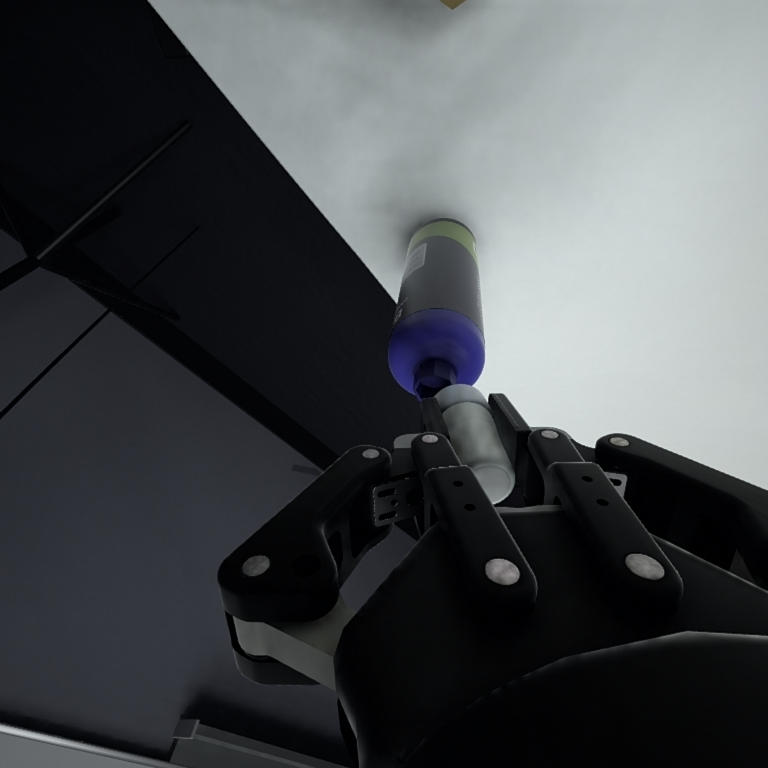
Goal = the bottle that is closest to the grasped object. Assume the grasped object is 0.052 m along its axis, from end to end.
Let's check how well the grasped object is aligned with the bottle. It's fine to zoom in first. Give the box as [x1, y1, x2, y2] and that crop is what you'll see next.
[310, 320, 560, 570]
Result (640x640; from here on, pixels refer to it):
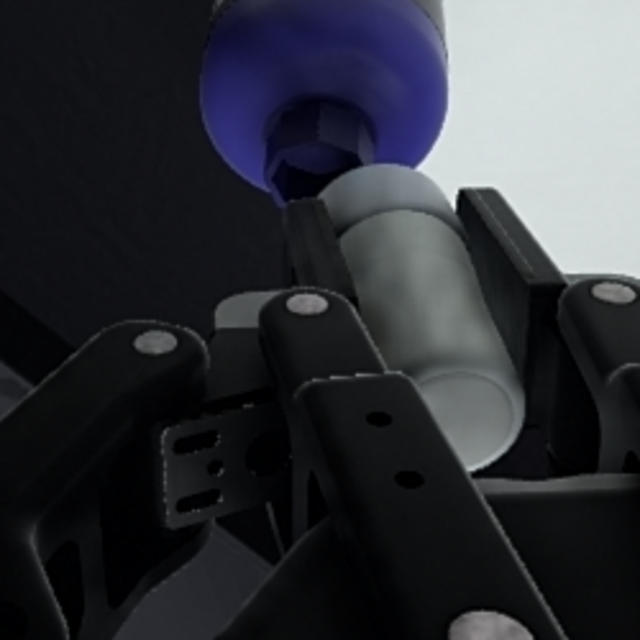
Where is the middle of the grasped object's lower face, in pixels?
[378, 230]
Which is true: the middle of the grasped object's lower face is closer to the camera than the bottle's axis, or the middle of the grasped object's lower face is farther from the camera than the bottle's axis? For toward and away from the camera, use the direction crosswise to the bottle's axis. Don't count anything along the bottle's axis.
Closer
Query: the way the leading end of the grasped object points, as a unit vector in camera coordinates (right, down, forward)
[-0.02, -0.41, 0.91]
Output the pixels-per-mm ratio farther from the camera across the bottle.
4.0
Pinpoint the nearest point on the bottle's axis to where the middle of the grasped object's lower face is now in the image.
[313, 241]
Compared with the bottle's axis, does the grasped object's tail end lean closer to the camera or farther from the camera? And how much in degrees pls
17.9° closer
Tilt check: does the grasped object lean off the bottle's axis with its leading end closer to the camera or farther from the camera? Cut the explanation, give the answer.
Farther
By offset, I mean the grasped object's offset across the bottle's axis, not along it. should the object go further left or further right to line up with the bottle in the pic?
further left
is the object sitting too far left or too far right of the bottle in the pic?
too far right
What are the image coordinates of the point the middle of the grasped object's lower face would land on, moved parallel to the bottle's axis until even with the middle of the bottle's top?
[378, 168]
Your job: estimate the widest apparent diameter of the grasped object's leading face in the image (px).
150
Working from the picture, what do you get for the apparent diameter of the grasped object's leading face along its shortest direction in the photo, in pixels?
129
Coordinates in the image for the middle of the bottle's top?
[317, 180]
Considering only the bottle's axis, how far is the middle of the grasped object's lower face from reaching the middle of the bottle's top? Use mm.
15 mm
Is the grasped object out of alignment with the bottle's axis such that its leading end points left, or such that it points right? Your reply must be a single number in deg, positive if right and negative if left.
-9.5
